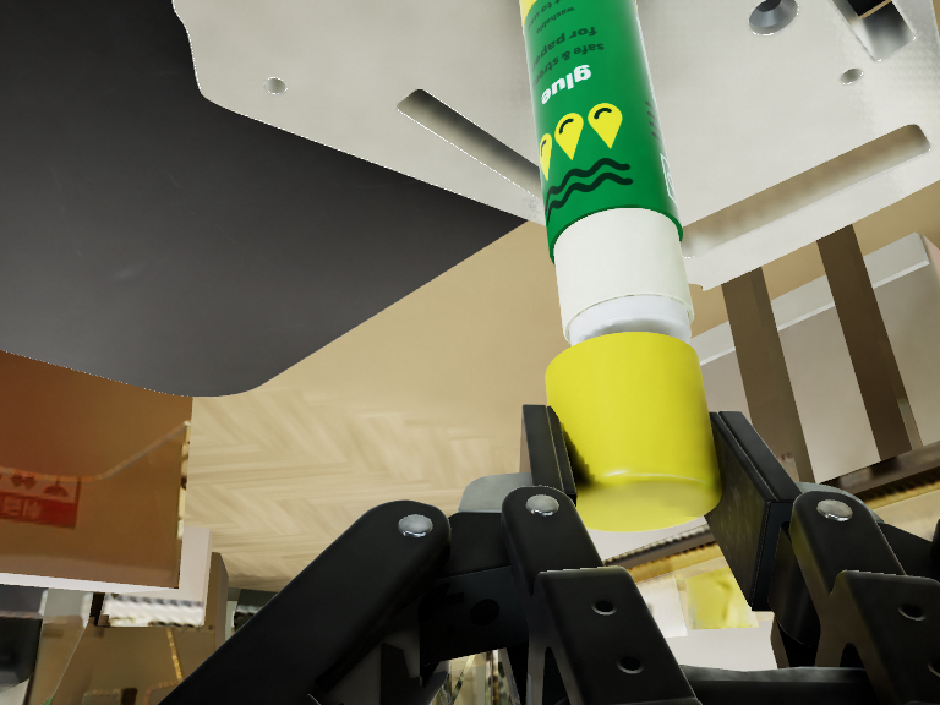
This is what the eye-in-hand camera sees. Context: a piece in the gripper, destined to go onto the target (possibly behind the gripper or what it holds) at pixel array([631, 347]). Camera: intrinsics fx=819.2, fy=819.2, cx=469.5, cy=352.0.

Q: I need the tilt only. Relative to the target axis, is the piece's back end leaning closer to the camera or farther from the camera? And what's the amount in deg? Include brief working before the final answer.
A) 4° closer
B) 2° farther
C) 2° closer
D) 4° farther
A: Leading end at (621, 371)
20 mm back along its center line: (633, 461)
If it were straight, that would be at (635, 464)
The difference has a component of 2.4 px closer to the camera
At about 1.65 px/mm, that's 2.4 / 1.65 = 1.5 mm
Its back end leans asin(1.5 / 20) = 4° that way, so its leading end points farther from the camera
So: A
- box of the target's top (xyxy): [572, 319, 691, 373]
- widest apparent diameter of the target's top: 120 px
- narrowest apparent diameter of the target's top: 52 px
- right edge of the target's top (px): (692, 338)
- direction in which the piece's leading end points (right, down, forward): [-0.02, -0.86, 0.51]
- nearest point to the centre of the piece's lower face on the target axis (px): (634, 369)
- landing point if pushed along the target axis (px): (618, 350)
